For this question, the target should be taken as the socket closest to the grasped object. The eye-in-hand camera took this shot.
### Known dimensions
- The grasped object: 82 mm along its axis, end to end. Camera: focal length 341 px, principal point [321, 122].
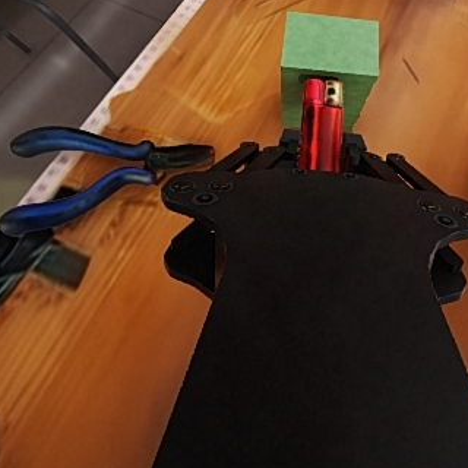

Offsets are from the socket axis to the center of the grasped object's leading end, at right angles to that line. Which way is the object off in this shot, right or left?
It's off to the right.
